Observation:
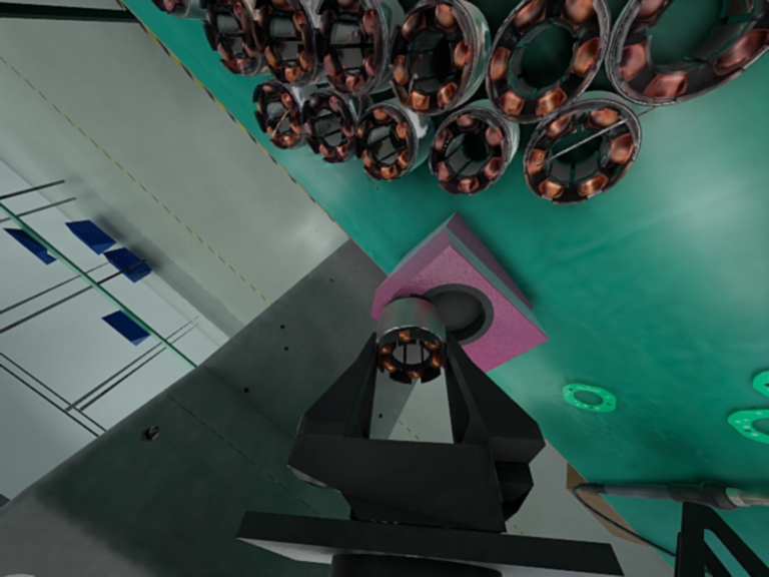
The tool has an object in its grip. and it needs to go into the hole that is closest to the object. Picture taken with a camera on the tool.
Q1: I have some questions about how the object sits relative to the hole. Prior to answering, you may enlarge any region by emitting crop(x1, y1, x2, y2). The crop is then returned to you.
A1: crop(260, 210, 500, 450)
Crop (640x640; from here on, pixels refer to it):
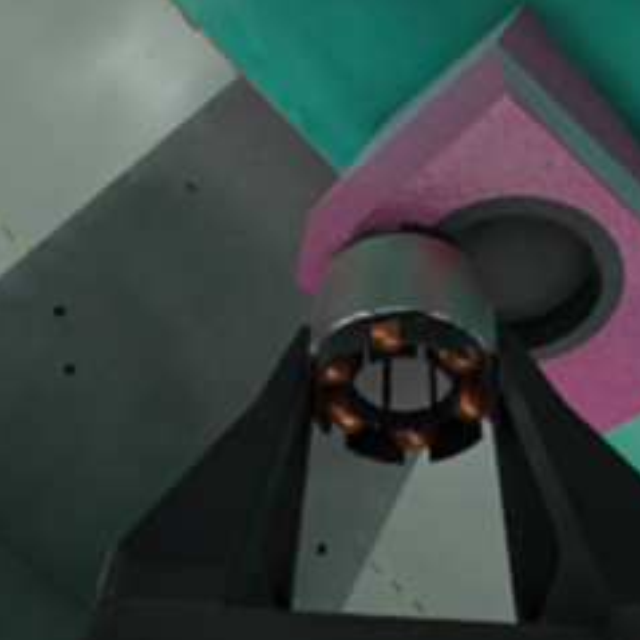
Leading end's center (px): (402,284)
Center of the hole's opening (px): (509,287)
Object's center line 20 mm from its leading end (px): (402,337)
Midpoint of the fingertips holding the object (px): (401,339)
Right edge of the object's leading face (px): (480,279)
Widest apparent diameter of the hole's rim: 182 px
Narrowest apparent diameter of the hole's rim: 137 px
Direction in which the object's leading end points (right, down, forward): [0.09, -0.56, 0.83]
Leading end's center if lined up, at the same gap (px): (512,303)
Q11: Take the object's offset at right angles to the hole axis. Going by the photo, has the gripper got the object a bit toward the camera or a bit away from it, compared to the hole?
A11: A bit toward the camera, 8.7 mm.
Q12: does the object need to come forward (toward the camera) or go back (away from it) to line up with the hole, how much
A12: back, 8.7 mm
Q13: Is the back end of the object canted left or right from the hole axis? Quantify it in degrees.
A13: 1° right
